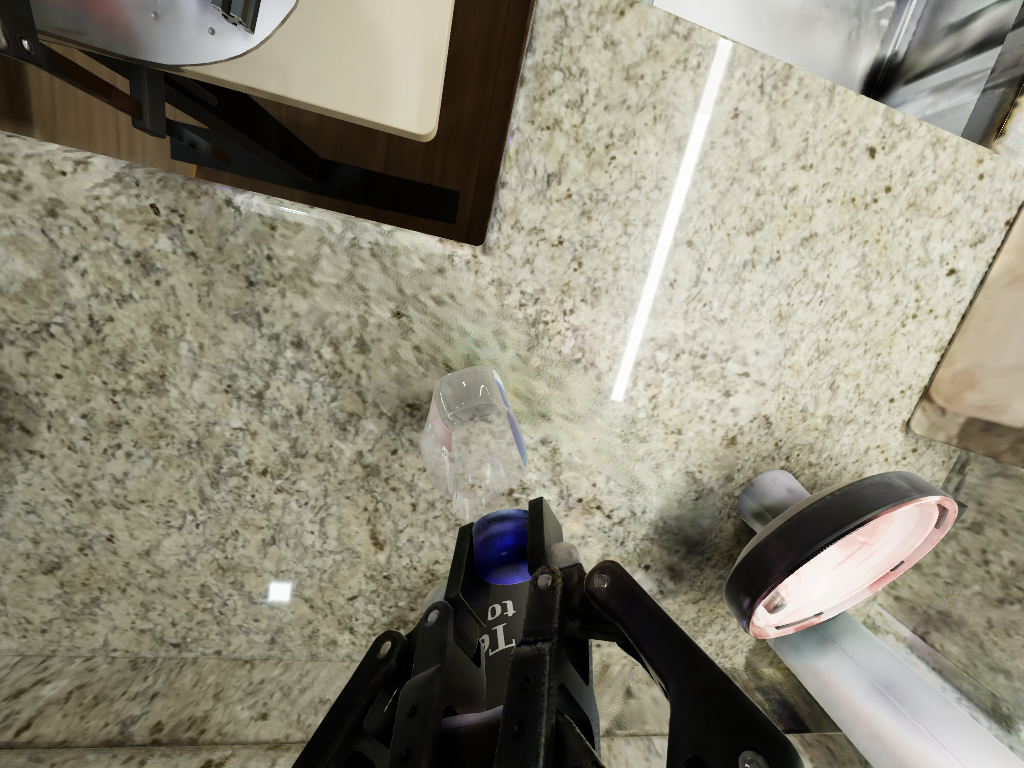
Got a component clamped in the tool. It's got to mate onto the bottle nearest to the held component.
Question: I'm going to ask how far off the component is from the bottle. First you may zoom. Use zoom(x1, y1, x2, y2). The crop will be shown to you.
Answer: zoom(400, 430, 560, 590)
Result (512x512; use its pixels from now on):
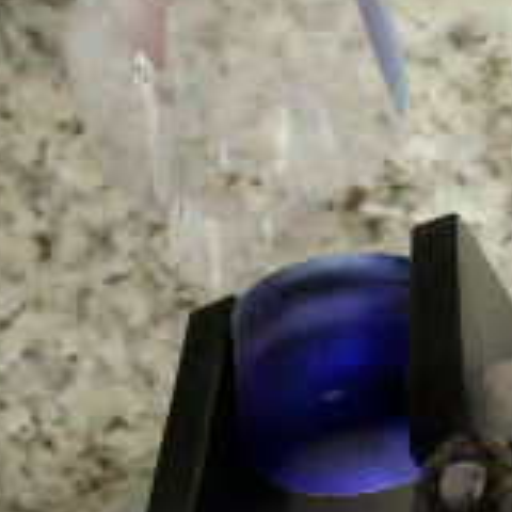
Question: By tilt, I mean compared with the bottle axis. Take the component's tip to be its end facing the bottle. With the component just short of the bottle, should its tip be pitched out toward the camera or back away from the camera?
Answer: Back away from the camera
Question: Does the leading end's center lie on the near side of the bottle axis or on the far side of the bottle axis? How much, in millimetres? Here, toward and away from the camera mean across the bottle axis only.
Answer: Near side, 0.5 mm
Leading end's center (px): (341,307)
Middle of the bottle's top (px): (248,227)
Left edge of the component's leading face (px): (232,322)
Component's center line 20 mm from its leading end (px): (358,456)
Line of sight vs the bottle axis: 34°
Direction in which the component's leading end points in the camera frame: [-0.12, -0.66, 0.74]
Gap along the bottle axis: 23.7 mm
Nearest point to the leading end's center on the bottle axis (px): (256,326)
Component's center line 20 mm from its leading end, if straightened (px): (361,411)
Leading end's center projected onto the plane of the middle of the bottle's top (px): (322,212)
